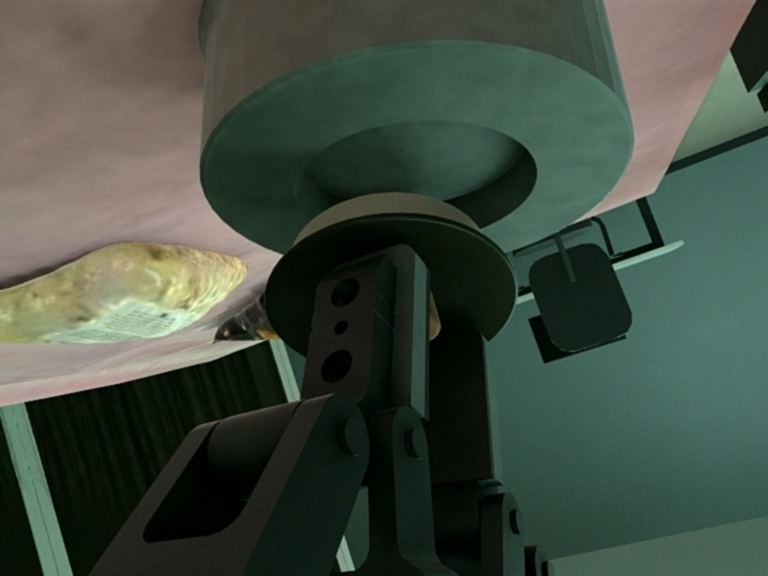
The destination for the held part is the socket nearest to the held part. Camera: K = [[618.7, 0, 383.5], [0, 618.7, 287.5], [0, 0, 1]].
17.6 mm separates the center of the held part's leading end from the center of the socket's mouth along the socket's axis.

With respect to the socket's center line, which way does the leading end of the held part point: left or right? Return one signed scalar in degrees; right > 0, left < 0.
-1
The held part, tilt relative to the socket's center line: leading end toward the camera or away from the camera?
Away
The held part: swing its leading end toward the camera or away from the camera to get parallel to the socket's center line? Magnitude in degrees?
Toward, 19°
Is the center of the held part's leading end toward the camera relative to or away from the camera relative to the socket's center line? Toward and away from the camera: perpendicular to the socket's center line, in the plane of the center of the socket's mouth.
Away
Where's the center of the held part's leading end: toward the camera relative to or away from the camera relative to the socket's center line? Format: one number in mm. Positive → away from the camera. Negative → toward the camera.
4.8
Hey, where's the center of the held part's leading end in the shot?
[389, 266]
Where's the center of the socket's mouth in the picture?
[415, 192]
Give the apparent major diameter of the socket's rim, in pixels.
243 px
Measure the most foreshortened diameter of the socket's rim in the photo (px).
121 px
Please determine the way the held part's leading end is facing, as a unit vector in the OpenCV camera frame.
[-0.05, -0.77, 0.64]
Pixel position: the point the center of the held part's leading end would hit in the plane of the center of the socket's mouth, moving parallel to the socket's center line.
[385, 204]
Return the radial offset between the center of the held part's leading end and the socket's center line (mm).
9.3 mm
